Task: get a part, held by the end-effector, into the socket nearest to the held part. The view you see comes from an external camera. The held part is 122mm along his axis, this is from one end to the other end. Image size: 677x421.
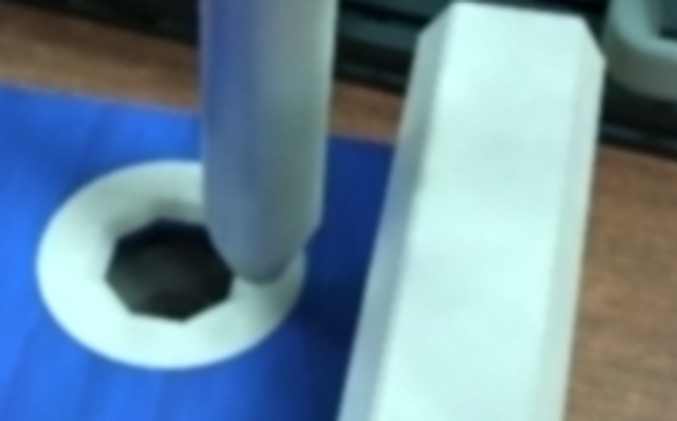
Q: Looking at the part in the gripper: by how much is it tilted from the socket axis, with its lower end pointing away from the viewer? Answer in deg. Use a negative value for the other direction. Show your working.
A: If it were straight, the part would be seen about 39° from end-on
It's seen about 42° from end-on
Its back end leans 42 - 39 = 3° away from the viewer, so its lower end points toward the viewer
So: -3

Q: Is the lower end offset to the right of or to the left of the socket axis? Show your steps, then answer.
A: Lower end at (259, 269), socket at (171, 260)
Gap along the axis ≈ 1.9 mm
Pushed straight in, it lands at (258, 287)
Its miss has a component of 87.0 px to the right
Scale that way ≈ 14.91 px/mm
Offset = 87.0 / 14.91 = 5.8 mm
So: right

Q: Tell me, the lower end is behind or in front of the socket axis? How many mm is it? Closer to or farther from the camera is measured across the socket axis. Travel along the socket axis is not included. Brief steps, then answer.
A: Lower end at (259, 269), socket at (171, 260)
Gap along the axis ≈ 1.9 mm
Pushed straight in, it lands at (258, 287)
Its miss has a component of 27.6 px toward the viewer
Scale that way ≈ 11.53 px/mm
Offset = 27.6 / 11.53 = 2.4 mm
So: 2.4 mm in front

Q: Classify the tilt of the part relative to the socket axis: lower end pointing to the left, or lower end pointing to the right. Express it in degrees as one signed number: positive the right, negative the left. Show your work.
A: Lower end at (259, 269)
20 mm back along its center line: (266, 38)
If it were straight, that would be at (264, 47)
The difference has a component of 1.9 px to the right
At about 17.54 px/mm, that's 1.9 / 17.54 = 0.1 mm
Its back end leans asin(0.1 / 20) = 0° that way
So: 0
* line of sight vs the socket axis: 40 deg
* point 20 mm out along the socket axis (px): (163, 43)
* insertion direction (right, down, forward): [0.02, 0.62, 0.79]
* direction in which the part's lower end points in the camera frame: [0.02, 0.65, 0.76]
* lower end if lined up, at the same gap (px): (171, 242)
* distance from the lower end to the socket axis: 6.3 mm
